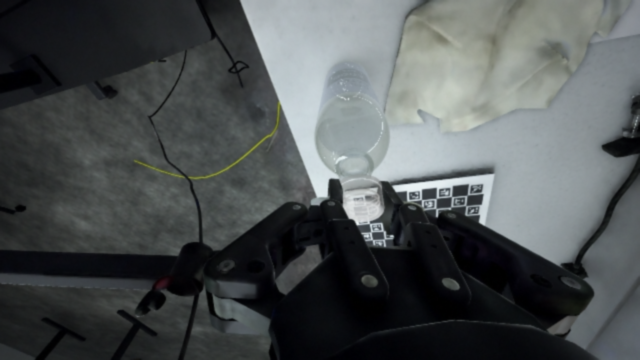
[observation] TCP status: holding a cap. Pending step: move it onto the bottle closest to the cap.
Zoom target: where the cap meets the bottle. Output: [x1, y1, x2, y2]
[300, 130, 400, 230]
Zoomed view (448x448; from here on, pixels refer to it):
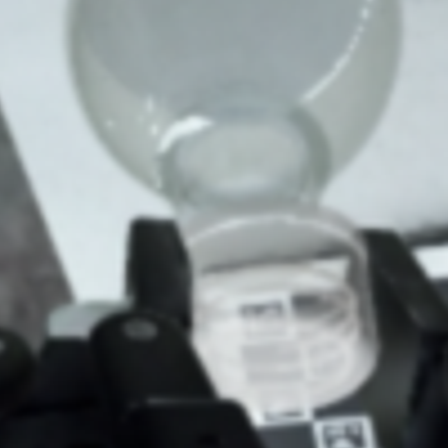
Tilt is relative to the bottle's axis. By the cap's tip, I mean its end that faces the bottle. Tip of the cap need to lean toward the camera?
No
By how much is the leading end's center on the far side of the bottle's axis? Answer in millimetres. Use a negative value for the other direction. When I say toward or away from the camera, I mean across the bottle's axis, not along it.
0
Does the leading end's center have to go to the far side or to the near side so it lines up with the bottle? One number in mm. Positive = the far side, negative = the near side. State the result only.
0
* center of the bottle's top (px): (242, 174)
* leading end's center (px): (264, 259)
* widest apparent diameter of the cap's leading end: 201 px
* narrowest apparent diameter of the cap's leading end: 114 px
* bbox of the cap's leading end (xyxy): [164, 197, 366, 312]
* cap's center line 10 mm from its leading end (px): (268, 313)
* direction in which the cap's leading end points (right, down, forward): [0.03, -0.80, 0.60]
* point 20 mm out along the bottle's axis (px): (249, 241)
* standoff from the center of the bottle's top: 25 mm
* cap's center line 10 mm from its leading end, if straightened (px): (268, 300)
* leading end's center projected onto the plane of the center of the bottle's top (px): (254, 171)
